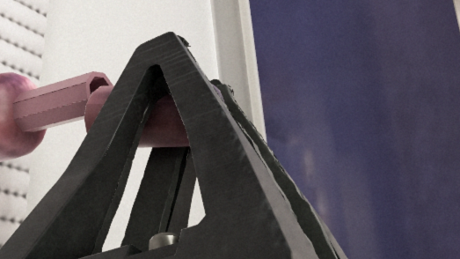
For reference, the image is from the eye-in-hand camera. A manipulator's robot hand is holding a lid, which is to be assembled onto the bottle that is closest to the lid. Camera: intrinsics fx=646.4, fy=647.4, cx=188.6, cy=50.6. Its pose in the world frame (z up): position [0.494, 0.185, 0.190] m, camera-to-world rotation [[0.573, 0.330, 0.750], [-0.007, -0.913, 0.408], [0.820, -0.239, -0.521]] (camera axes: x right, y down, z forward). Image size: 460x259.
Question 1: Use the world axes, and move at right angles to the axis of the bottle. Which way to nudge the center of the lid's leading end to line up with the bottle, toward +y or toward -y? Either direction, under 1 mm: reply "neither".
+y
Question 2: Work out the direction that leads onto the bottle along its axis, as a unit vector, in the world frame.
[0.00, 0.00, -1.00]
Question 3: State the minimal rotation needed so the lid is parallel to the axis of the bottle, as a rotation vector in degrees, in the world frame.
[-9, -3, 0]
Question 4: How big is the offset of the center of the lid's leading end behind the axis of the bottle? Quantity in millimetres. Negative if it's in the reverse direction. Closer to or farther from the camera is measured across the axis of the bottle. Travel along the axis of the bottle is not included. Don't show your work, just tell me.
-8.6
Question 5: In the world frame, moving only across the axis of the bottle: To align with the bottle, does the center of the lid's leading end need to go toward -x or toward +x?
+x
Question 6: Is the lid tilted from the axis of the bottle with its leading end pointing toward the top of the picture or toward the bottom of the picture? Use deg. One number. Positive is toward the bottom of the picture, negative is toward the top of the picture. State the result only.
-9
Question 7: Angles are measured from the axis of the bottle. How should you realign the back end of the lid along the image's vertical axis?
Tilt it up
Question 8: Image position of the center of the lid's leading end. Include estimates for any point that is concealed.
(103, 117)
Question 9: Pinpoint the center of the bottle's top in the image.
(100, 92)
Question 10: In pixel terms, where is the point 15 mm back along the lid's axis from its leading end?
(148, 115)
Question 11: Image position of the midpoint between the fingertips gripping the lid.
(180, 70)
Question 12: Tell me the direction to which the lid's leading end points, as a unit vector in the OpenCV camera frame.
[-0.84, 0.07, 0.54]
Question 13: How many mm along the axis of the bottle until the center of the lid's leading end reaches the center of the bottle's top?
5.9 mm
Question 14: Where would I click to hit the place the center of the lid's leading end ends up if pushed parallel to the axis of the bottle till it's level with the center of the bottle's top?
(86, 121)
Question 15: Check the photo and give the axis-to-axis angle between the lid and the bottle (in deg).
10
